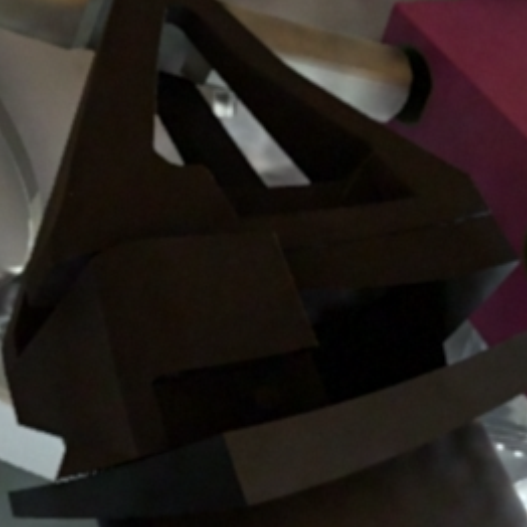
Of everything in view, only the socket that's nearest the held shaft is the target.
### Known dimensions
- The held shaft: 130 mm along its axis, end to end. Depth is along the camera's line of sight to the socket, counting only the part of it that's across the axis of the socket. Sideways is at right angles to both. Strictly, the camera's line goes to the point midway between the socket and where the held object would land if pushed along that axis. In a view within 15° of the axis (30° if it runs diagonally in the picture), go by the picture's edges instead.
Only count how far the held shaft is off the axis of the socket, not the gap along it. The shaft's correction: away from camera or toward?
Toward the camera.
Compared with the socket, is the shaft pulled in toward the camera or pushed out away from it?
Pushed out
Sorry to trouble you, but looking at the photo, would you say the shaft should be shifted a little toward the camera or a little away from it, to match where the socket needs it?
toward
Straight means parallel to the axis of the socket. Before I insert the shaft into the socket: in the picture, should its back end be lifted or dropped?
Dropped
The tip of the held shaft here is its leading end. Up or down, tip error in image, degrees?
Down 15°
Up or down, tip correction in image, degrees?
Up 15°
